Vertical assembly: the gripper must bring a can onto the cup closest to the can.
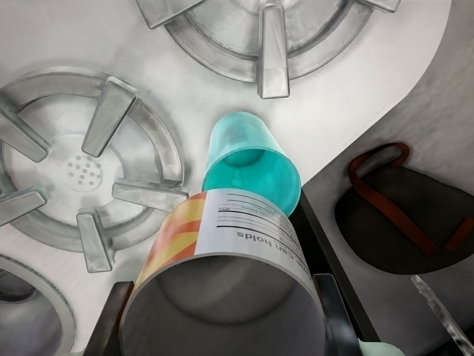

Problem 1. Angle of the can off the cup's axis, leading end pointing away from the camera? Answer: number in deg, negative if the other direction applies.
+11

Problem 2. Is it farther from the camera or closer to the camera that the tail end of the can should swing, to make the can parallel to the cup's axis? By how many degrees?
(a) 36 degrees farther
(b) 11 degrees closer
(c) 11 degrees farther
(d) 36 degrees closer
c

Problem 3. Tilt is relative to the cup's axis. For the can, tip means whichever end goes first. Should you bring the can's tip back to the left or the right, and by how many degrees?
The left, 3°

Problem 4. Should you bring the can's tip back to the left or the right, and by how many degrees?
The left, 3°

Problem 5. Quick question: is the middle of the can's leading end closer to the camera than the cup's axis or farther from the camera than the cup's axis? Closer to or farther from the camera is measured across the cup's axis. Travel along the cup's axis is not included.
Farther

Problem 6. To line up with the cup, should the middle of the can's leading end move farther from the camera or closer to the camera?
Closer

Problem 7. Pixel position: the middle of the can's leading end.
(227,254)

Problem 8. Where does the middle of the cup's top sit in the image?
(251,193)

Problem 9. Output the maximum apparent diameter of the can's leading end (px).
143

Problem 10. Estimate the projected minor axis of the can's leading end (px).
126

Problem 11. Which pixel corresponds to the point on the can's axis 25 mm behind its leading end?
(226,287)

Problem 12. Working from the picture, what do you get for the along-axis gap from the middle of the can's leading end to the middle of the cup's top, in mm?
21

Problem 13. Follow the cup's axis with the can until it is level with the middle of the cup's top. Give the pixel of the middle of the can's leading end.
(224,227)

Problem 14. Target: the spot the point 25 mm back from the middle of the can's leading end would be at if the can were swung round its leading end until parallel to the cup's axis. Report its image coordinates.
(230,296)

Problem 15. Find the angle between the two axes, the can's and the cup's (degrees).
11
